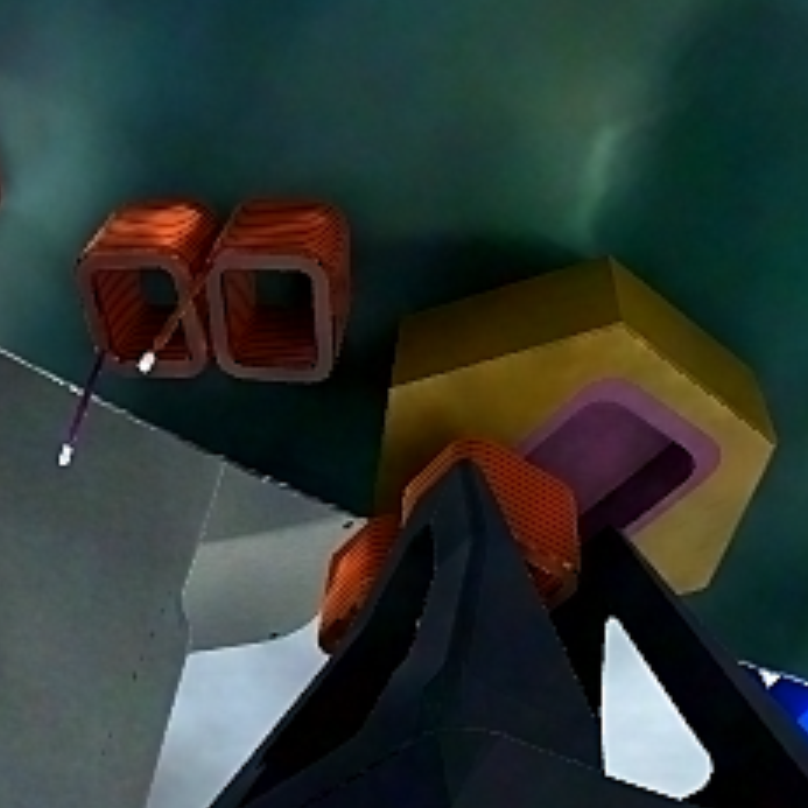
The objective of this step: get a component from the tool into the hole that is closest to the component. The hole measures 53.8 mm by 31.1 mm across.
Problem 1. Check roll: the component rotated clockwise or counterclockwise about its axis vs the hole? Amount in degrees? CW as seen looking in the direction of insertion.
counterclockwise, 1°
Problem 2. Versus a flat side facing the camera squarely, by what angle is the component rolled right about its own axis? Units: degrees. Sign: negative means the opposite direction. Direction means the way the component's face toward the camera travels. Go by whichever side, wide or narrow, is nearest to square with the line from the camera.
36
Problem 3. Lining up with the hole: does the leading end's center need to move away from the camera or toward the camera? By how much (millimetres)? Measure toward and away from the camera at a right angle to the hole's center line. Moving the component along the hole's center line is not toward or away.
toward, 1 mm
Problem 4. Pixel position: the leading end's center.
(447, 534)
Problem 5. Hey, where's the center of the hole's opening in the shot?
(565, 502)
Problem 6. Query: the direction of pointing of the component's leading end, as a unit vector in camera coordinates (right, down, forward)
[0.00, -0.52, 0.86]
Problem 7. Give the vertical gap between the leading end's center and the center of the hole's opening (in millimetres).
8 mm
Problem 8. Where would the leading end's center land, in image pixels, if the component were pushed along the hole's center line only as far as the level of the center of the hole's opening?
(448, 508)
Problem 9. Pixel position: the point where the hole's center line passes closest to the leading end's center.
(567, 528)
